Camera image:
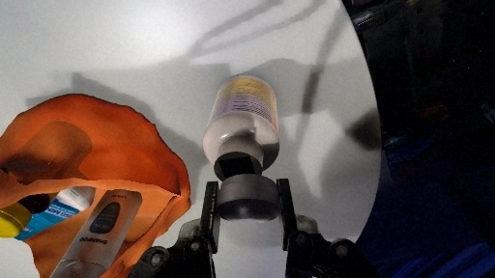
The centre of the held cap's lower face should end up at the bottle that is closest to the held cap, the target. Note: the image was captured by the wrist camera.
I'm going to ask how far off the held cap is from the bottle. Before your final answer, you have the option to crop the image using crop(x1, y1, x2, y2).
crop(180, 120, 300, 240)
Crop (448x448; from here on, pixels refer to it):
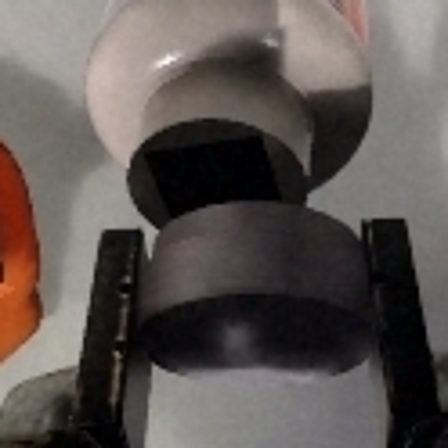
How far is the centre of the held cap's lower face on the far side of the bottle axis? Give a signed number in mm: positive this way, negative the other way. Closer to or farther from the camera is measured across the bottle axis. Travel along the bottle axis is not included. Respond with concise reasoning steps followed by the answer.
Leading end at [257, 254], bottle at [217, 187]
Gap along the axis ≈ 7.9 mm
Pushed straight on, it lands at [259, 221]
Its miss has a component of 29.5 px to the far side
Scale that way ≈ 3.96 px/mm
Offset = 29.5 / 3.96 = 7.4 mm
Final answer: 7.4
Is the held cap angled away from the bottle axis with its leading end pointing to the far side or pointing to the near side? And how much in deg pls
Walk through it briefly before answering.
If it were straight, the held cap would be seen about 48° from end-on
It's seen about 63° from end-on
Its rear end leans 63 - 48 = 15° to the far side, so its leading end points to the near side
Final answer: 15° to the near side
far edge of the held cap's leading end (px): [249, 298]
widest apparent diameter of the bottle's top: 181 px
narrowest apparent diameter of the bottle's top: 129 px
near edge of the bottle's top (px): [222, 118]
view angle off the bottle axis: 45°
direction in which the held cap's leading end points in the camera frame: [0.01, -0.78, 0.62]
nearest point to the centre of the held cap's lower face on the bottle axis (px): [213, 220]
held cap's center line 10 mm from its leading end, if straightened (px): [254, 300]
